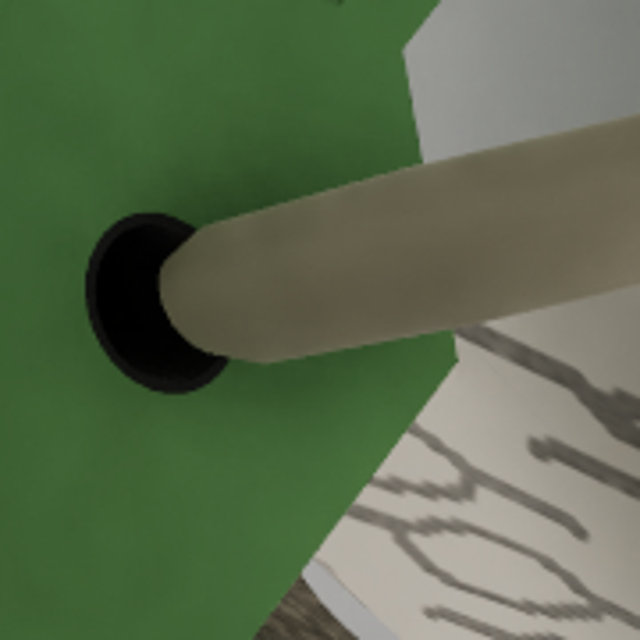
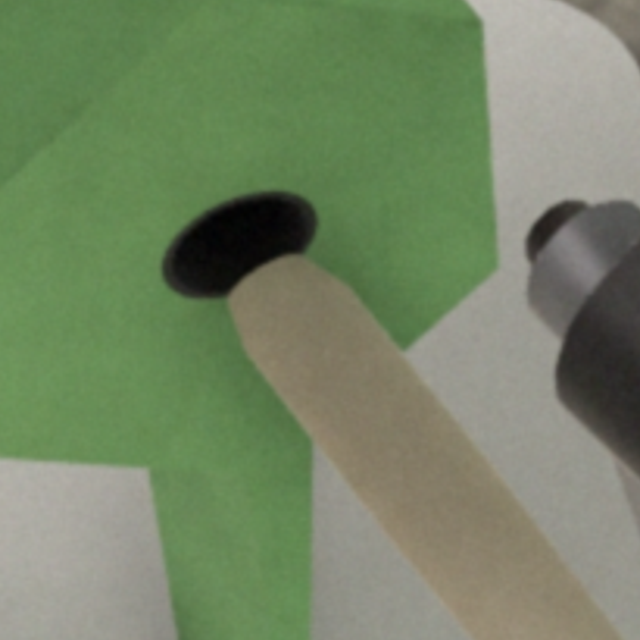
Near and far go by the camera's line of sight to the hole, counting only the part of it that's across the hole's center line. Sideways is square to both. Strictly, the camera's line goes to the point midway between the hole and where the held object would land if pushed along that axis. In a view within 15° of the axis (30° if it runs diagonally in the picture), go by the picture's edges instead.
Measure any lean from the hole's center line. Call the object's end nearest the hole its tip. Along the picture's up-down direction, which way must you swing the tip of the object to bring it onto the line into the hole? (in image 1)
Upward
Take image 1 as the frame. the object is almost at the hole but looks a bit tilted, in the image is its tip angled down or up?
its tip is angled down.
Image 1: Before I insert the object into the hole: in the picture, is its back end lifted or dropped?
Lifted
